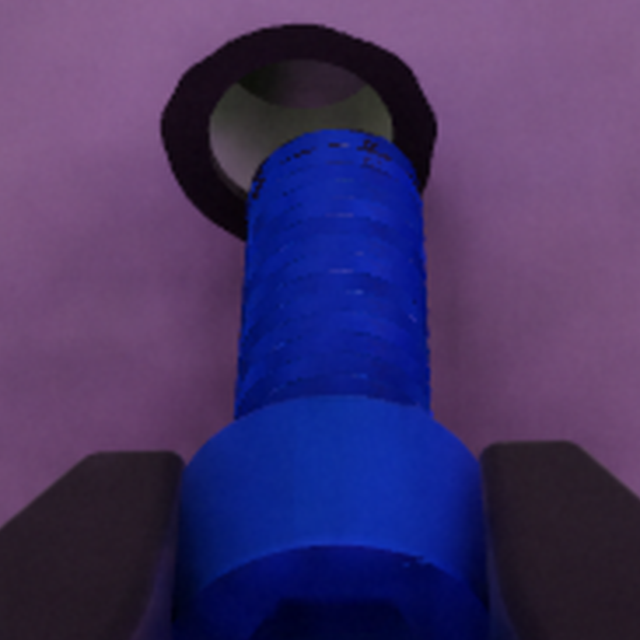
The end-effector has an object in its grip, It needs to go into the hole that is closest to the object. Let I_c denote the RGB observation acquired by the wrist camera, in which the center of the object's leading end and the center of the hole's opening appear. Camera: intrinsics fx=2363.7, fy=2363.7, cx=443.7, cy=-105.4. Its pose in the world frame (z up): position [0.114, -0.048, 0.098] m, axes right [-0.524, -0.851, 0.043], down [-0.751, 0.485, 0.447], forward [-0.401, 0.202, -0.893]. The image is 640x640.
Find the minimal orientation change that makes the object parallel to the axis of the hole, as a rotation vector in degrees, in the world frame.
[2, 4, 0]

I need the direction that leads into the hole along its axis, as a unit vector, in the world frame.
[0.00, 0.00, -1.00]

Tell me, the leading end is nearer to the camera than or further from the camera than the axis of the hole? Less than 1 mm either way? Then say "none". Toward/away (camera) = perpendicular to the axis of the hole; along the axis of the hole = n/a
further

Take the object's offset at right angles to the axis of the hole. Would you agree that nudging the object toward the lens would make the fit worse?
No

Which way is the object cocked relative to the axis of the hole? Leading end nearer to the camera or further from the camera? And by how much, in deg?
nearer, 5 deg

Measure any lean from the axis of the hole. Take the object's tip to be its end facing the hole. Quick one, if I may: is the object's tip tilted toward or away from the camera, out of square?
Toward

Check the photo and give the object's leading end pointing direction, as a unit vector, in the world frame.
[0.08, -0.03, -1.00]

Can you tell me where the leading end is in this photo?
(334, 197)

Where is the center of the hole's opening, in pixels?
(301, 139)

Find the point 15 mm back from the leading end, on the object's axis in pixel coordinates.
(341, 420)

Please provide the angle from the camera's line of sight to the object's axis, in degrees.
38 deg

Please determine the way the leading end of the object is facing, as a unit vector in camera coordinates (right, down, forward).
[-0.06, -0.52, 0.85]

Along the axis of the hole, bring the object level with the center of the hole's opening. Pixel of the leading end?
(334, 185)

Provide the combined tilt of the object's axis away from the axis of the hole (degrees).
5 deg
